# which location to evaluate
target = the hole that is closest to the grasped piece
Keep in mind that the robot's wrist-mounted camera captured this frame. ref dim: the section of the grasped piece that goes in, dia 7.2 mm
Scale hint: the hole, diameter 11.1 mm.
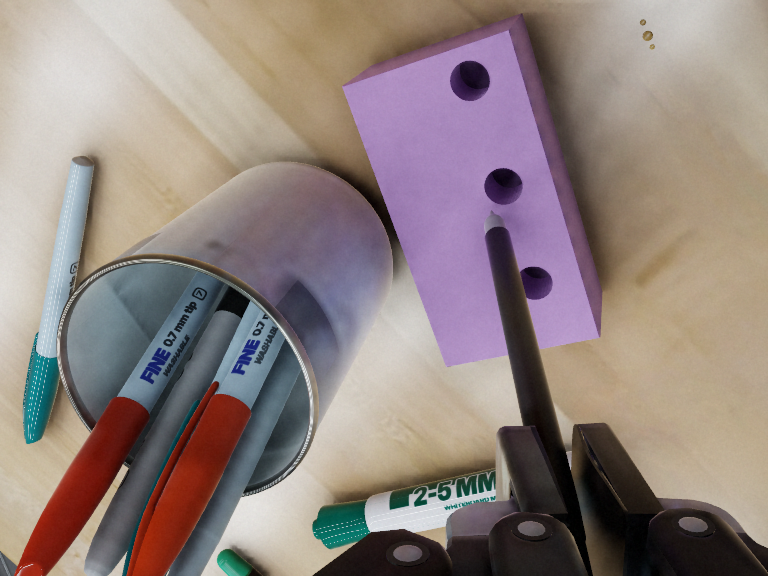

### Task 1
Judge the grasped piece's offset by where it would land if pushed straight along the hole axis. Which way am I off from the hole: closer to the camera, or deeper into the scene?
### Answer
Deeper into the scene.

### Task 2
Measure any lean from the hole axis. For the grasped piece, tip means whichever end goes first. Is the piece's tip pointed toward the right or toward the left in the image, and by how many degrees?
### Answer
Toward the left, 17°

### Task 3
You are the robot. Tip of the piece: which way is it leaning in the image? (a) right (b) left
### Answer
b

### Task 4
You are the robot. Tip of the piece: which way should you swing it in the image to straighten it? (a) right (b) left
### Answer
a

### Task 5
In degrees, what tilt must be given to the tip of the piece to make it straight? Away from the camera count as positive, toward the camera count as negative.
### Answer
+4°

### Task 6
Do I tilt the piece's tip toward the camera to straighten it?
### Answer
No.
